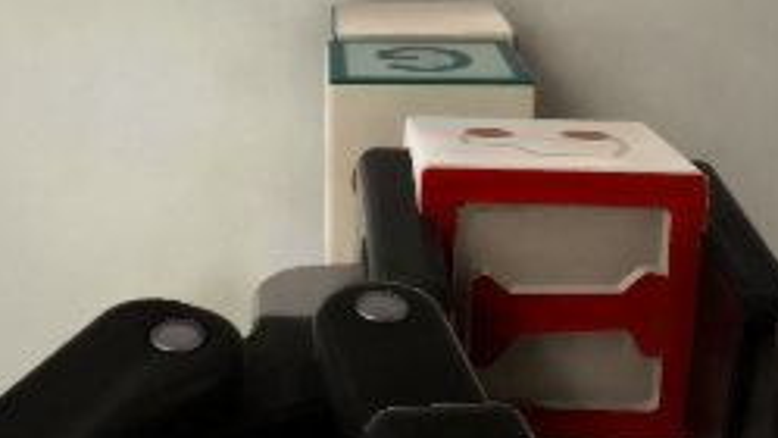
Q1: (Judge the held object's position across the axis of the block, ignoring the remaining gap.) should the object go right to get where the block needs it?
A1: no

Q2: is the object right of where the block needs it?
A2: yes

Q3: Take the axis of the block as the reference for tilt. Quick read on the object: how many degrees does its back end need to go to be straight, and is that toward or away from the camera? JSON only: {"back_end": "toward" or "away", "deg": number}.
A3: {"back_end": "away", "deg": 4}
